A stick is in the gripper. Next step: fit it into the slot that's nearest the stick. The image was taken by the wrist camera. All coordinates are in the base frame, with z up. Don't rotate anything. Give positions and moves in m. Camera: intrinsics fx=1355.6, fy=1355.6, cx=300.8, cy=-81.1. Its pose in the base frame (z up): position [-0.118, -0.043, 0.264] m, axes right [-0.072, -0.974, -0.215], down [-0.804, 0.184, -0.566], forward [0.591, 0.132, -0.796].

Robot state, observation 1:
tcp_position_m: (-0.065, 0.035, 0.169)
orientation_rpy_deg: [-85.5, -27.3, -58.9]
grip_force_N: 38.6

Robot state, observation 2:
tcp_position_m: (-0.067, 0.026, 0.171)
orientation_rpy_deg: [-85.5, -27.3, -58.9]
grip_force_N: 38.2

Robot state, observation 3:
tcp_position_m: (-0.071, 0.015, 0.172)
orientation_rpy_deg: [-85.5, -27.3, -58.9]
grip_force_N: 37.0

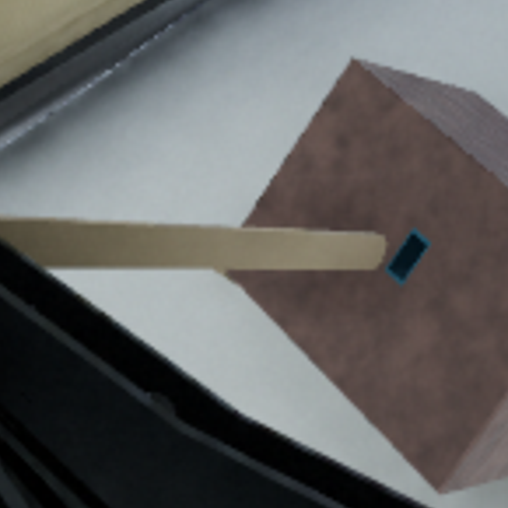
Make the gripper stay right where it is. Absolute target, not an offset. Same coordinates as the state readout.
(-0.071, 0.015, 0.172)

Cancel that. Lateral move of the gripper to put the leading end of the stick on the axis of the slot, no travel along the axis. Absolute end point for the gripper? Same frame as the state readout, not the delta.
(-0.071, 0.015, 0.172)
